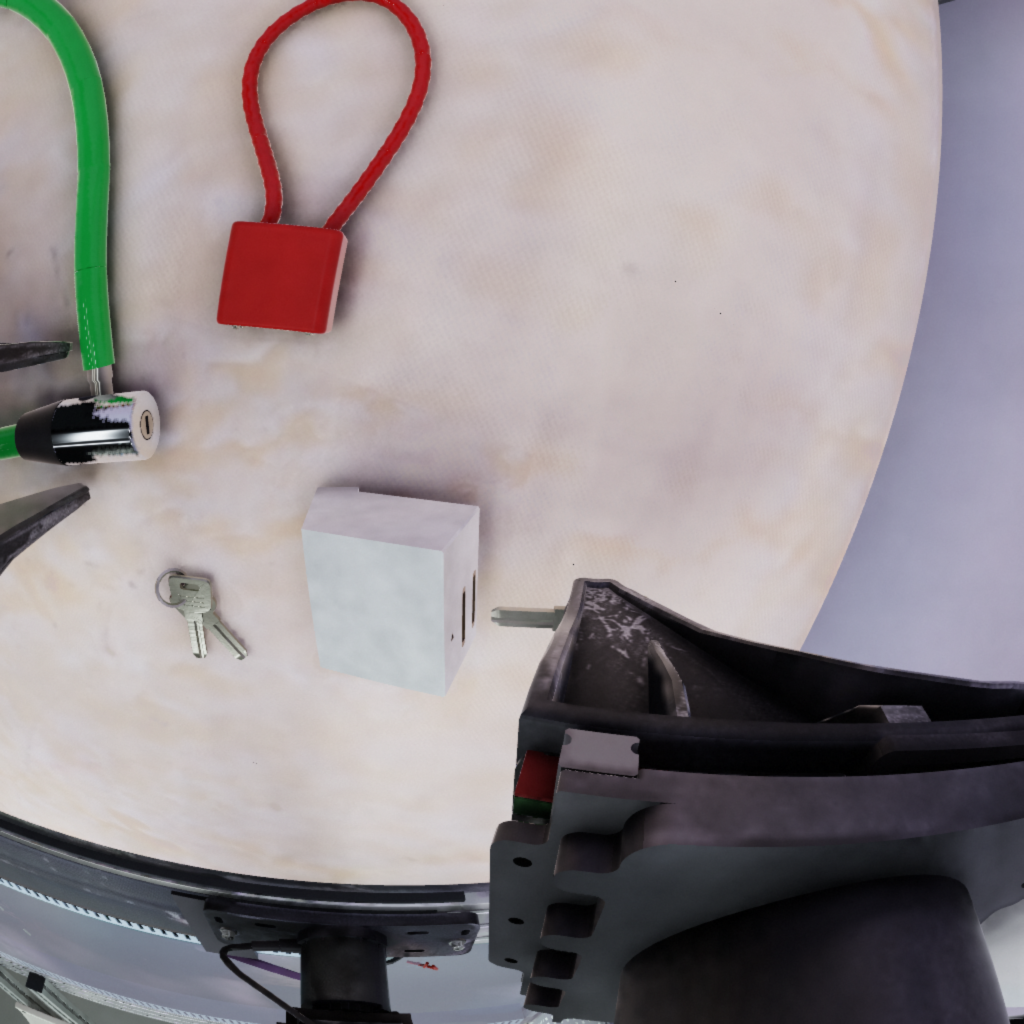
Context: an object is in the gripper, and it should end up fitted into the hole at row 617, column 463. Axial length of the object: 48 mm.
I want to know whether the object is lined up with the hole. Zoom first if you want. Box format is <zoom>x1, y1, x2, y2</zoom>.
<zoom>440, 530, 590, 680</zoom>
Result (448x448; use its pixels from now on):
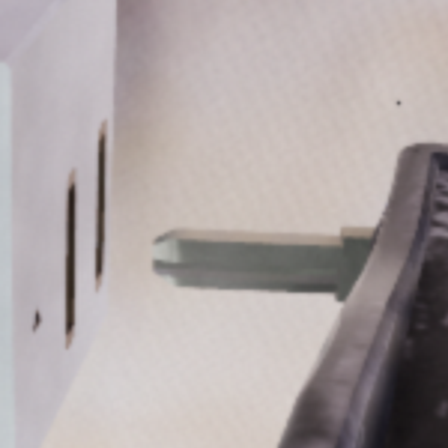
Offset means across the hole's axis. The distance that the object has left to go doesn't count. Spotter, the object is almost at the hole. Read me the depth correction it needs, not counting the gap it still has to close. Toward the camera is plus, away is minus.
-8.0 mm
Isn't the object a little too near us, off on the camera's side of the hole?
Yes
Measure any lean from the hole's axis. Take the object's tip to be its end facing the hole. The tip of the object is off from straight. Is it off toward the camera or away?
toward
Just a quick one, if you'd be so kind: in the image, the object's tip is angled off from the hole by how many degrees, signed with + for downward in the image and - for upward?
+6°
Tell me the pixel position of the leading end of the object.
(153, 256)
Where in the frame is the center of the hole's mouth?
(70, 261)
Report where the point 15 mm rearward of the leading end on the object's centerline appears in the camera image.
(306, 263)
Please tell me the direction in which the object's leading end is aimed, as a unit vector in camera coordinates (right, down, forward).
[-1.00, -0.05, 0.01]
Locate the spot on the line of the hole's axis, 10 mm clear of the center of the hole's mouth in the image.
(164, 276)
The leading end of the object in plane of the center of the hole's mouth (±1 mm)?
no
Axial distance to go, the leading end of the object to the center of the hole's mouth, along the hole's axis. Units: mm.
10.1 mm
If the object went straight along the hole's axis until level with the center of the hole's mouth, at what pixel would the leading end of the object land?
(54, 240)
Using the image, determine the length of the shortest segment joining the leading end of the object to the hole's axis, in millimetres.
8.2 mm
